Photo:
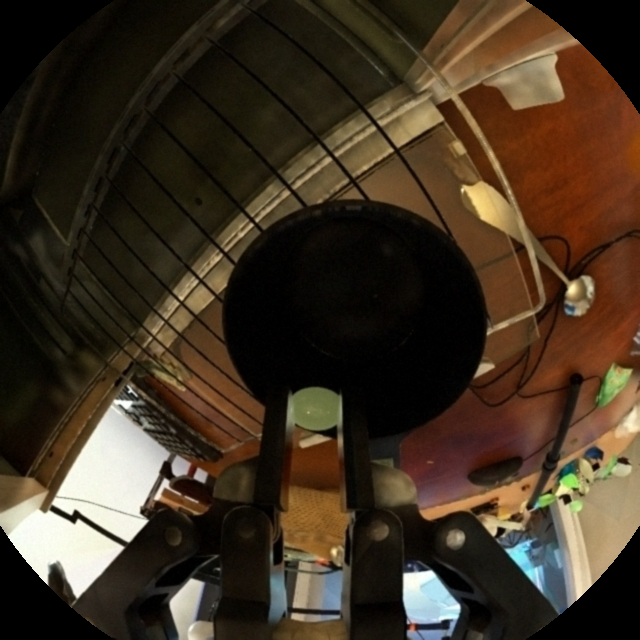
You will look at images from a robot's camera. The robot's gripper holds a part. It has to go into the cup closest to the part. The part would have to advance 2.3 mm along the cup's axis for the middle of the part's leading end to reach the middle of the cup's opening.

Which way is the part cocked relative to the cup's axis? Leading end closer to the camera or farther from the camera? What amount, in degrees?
Farther, 1.2°

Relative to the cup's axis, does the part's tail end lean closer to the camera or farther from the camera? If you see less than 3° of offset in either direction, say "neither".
neither

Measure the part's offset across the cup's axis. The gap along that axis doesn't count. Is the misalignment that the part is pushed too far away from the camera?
Yes

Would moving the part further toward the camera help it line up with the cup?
Yes

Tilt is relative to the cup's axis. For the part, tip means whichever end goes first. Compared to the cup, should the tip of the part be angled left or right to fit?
Right.

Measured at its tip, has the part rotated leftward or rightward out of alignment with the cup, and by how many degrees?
Leftward, 5.0°

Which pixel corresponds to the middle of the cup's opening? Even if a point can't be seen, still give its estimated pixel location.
(357, 362)

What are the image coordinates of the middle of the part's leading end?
(316, 401)

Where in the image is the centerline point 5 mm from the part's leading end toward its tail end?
(316, 412)

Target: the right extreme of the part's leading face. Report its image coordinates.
(342, 401)

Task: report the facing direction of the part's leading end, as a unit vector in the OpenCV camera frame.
[0.01, -0.54, 0.84]

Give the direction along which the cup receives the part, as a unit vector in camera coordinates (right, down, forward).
[0.10, -0.55, 0.83]

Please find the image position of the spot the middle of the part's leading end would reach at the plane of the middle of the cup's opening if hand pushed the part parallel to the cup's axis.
(317, 396)

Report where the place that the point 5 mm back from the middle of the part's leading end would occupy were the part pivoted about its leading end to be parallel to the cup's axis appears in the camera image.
(314, 412)

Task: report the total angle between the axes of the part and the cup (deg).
5.1°
